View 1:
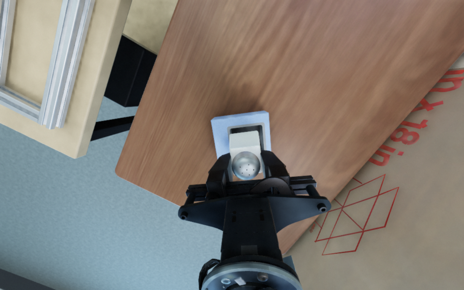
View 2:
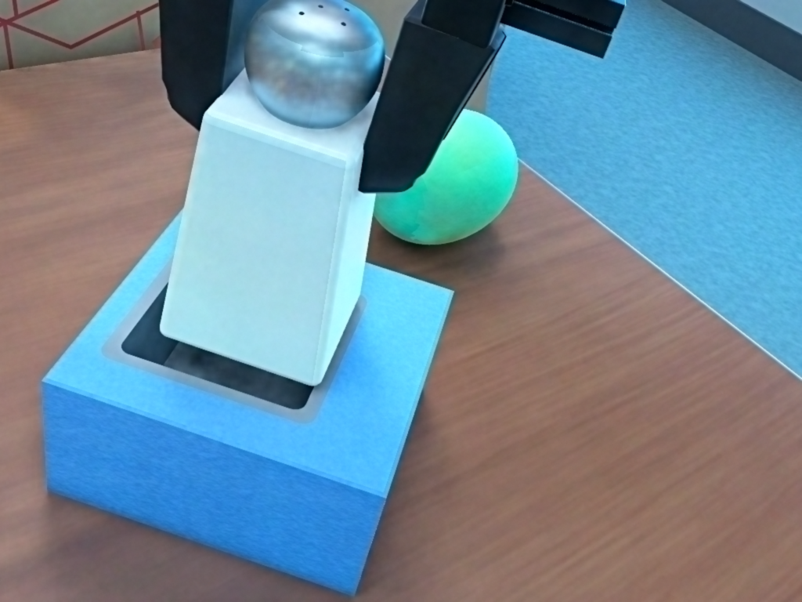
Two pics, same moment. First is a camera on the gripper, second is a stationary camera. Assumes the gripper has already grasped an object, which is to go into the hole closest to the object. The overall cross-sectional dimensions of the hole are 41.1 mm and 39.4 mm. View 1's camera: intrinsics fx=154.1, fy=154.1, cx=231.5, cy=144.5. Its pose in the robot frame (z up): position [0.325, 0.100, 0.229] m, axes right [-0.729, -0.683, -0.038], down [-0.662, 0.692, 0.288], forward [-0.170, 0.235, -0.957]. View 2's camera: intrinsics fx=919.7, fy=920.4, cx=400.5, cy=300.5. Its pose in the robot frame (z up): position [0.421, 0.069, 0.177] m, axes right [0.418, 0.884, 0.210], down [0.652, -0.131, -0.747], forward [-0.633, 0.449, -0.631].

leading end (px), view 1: (245, 145)
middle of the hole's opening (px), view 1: (247, 141)
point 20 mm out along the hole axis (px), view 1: (248, 146)
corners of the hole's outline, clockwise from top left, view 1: (229, 128), (262, 124), (264, 154), (233, 157)
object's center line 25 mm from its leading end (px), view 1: (245, 151)
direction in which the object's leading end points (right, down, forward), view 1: [0.06, -0.28, 0.96]
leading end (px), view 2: (264, 313)
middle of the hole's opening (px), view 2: (243, 323)
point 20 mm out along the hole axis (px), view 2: (253, 254)
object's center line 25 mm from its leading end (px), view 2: (280, 227)
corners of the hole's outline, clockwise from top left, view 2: (193, 247), (354, 300), (302, 412), (116, 350)
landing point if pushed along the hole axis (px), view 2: (264, 317)
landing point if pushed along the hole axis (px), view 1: (245, 144)
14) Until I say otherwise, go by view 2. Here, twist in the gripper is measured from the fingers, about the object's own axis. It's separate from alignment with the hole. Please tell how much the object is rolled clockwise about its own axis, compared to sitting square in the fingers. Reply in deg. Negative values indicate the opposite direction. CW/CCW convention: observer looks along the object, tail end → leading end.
-1
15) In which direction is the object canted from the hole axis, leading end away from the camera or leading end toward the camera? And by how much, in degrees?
1 deg away
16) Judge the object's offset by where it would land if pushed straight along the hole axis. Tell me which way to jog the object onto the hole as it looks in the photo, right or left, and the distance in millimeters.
Left, 4.3 millimeters
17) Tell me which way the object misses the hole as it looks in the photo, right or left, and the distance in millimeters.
Right, 4.3 millimeters
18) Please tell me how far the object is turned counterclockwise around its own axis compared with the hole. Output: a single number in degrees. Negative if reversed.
+1
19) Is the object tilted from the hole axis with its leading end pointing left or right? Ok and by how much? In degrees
1 deg left
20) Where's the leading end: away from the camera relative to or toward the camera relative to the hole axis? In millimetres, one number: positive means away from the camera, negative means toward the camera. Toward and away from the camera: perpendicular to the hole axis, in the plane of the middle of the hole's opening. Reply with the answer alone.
+2.9
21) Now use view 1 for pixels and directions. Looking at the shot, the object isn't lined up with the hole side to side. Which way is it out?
Left
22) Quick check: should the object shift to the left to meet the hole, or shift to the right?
It should shift to the right.
